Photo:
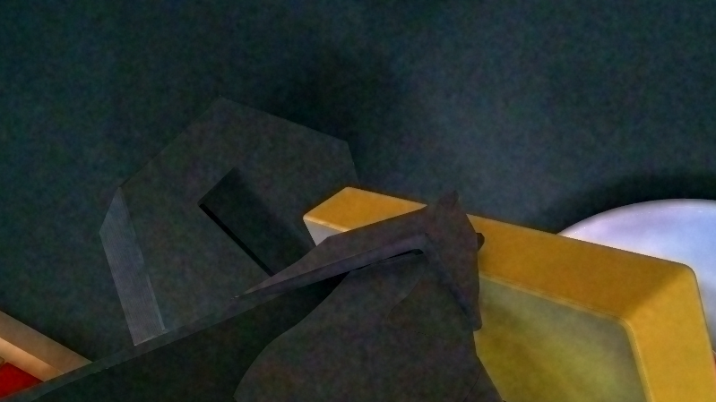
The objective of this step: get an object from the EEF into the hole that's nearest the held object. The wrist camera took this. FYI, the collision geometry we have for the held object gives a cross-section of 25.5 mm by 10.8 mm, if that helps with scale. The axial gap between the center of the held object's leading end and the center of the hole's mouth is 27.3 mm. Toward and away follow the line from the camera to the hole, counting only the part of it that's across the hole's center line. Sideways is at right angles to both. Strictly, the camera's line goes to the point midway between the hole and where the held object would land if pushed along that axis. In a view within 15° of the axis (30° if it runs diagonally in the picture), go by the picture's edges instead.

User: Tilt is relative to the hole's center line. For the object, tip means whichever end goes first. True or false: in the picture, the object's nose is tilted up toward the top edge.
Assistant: True
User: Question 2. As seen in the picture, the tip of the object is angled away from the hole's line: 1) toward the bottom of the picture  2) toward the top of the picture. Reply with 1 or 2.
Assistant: 2
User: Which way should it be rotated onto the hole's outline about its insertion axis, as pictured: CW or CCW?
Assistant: CCW
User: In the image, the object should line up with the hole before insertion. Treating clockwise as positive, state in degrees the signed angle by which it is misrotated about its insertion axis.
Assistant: +11°
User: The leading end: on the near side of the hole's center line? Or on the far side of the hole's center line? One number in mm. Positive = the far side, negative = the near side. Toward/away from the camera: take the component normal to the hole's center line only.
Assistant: +3
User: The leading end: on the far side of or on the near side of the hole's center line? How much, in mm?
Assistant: 3 mm to the far side
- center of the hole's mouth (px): [261, 229]
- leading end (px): [350, 256]
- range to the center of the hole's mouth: 17.3 cm
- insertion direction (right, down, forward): [-0.41, 0.09, 0.91]
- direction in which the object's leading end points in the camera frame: [-0.52, -0.26, 0.81]
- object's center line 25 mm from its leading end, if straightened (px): [408, 231]
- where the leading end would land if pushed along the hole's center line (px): [304, 276]
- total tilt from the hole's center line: 21°
